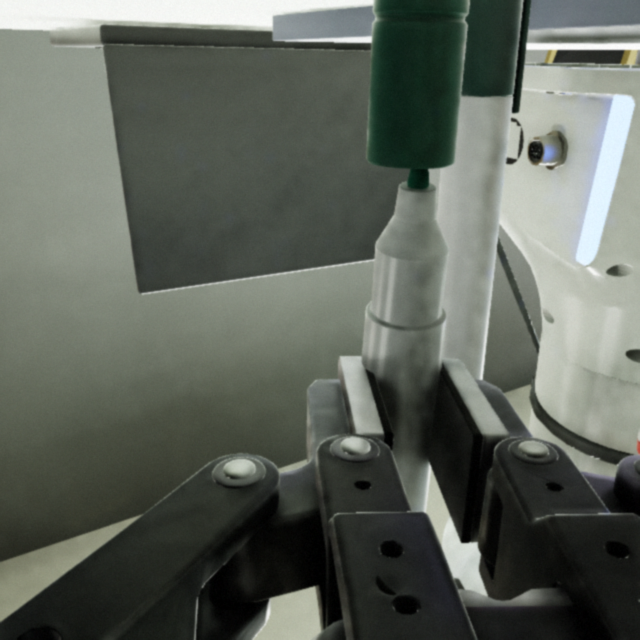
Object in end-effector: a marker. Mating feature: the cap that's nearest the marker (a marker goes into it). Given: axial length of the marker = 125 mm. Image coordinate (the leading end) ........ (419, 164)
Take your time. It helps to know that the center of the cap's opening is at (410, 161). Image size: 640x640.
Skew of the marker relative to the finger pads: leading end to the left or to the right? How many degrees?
Left, 1 deg
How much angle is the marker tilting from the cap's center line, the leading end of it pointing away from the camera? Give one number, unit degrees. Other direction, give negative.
-7
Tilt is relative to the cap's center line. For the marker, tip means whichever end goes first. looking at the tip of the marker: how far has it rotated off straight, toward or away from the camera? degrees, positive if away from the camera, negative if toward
-7°
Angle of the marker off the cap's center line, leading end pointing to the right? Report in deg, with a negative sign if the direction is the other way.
2
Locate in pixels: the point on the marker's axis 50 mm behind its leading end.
(399, 393)
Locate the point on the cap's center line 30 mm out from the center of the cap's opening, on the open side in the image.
(402, 316)
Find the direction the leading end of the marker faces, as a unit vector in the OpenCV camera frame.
[0.02, -0.88, -0.47]
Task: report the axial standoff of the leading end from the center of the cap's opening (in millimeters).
0.5 mm
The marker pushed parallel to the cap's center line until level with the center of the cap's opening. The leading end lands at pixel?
(420, 161)
